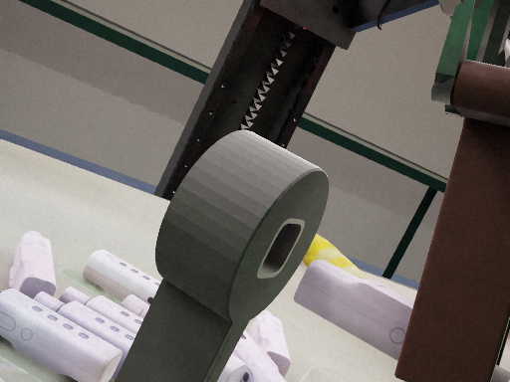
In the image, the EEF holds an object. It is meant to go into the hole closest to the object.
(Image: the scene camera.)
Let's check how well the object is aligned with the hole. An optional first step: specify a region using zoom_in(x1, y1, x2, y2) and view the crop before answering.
zoom_in(210, 132, 460, 382)
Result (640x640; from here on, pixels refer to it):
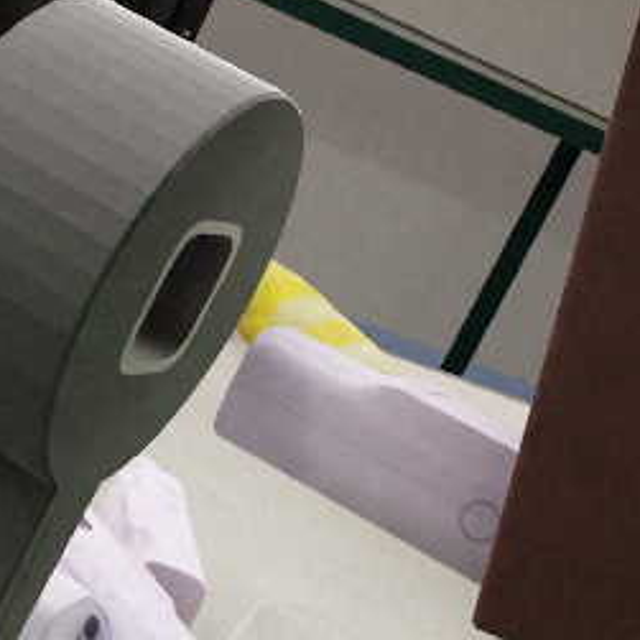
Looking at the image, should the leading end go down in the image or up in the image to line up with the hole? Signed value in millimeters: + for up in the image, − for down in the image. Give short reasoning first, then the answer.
Leading end at (248, 376), hole at (183, 297)
Gap along the axis ≈ 10.5 mm
Pushed straight in, it lands at (167, 327)
Its miss has a component of 33.9 px down in the image
Scale that way ≈ 9.22 px/mm
Offset = 33.9 / 9.22 = 3.7 mm
So: 3.7
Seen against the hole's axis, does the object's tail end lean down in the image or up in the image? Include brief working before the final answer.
Leading end at (248, 376)
20 mm back along its center line: (414, 468)
If it were straight, that would be at (410, 474)
The difference has a component of 6.7 px up in the image
At about 9.75 px/mm, that's 6.7 / 9.75 = 0.7 mm
Its tail end leans asin(0.7 / 20) = 2° that way, so its leading end points down in the image
So: Up
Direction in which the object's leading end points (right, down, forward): [-0.82, -0.43, 0.37]
